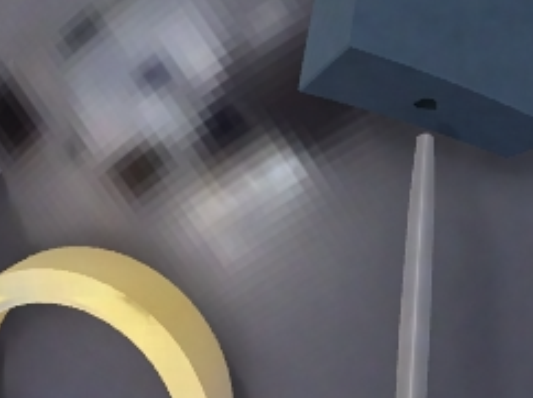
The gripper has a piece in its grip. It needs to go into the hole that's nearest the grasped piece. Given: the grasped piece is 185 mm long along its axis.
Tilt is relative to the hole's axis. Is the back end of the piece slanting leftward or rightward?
It slants rightward.
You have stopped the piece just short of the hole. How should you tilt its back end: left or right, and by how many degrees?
Left, 2.3°
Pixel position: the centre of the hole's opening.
(428, 104)
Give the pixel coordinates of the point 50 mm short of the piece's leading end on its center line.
(411, 376)
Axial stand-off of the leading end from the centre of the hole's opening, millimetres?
7 mm
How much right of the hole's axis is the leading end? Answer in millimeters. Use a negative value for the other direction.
0
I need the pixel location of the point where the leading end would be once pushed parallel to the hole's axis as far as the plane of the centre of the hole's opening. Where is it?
(427, 109)
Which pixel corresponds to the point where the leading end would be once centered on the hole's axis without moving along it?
(425, 132)
